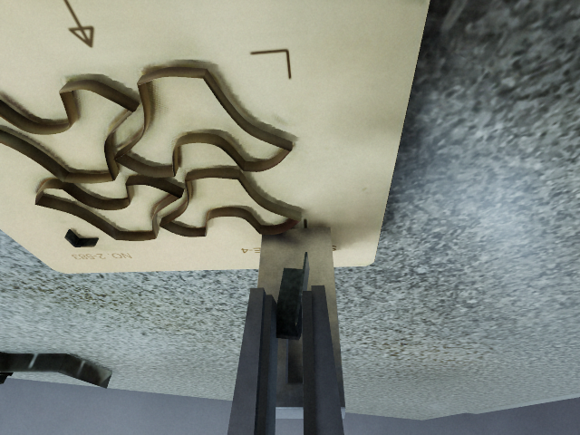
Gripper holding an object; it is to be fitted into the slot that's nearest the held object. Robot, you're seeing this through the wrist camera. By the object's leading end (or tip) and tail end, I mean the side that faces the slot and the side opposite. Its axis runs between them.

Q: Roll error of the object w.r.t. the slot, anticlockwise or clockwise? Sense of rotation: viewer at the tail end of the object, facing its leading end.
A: clockwise
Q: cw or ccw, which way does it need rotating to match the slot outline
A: ccw
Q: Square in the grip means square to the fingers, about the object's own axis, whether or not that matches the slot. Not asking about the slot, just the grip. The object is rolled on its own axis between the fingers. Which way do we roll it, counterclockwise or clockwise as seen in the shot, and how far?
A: Counterclockwise, 8°
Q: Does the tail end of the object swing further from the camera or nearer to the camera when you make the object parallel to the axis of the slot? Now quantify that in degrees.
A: 1° nearer
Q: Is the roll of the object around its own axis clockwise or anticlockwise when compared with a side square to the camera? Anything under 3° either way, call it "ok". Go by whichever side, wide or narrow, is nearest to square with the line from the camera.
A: clockwise
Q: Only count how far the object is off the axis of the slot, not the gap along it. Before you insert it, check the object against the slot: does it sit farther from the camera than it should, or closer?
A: Farther
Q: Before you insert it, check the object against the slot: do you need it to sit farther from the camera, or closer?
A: Closer
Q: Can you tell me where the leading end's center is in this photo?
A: (291, 302)
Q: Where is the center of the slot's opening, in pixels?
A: (302, 344)
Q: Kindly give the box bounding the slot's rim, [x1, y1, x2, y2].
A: [285, 310, 319, 383]
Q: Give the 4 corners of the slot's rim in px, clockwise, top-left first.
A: (287, 311), (316, 310), (319, 383), (285, 383)
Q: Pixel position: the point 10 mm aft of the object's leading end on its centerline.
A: (288, 287)
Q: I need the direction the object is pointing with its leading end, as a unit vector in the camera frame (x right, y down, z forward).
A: [0.11, 0.64, 0.76]
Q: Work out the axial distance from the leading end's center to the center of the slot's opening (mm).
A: 31.6
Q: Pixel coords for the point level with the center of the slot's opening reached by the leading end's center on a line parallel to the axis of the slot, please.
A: (300, 335)
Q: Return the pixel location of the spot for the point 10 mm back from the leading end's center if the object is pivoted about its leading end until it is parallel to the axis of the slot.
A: (288, 288)
